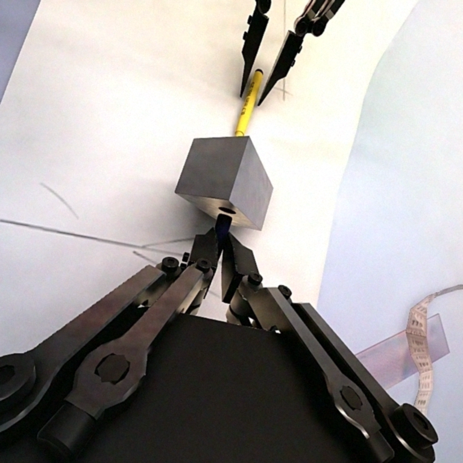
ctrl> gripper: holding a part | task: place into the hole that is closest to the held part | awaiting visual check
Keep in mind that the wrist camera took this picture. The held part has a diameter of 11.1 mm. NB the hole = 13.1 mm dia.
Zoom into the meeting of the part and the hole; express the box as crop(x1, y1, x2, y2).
crop(170, 170, 270, 270)
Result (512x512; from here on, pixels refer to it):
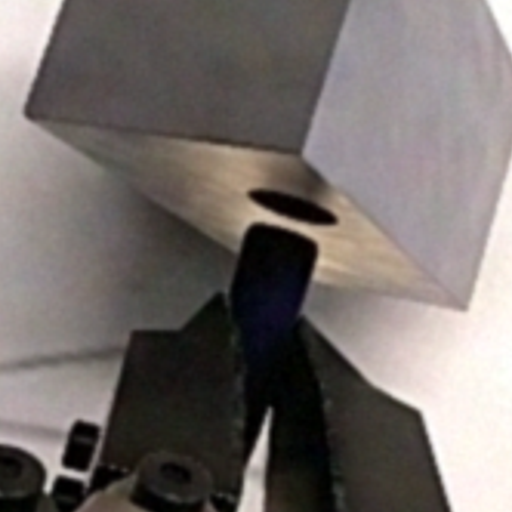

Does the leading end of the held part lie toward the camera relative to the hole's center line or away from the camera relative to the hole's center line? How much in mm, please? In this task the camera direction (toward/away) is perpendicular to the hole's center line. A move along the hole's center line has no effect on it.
7.6 mm away
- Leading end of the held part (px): (284, 235)
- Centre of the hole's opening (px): (292, 208)
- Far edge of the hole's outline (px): (289, 218)
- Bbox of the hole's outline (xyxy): [247, 189, 338, 225]
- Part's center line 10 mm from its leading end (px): (264, 300)
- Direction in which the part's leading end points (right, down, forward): [0.28, -0.95, 0.13]
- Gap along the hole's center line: 2.4 mm
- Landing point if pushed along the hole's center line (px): (288, 220)
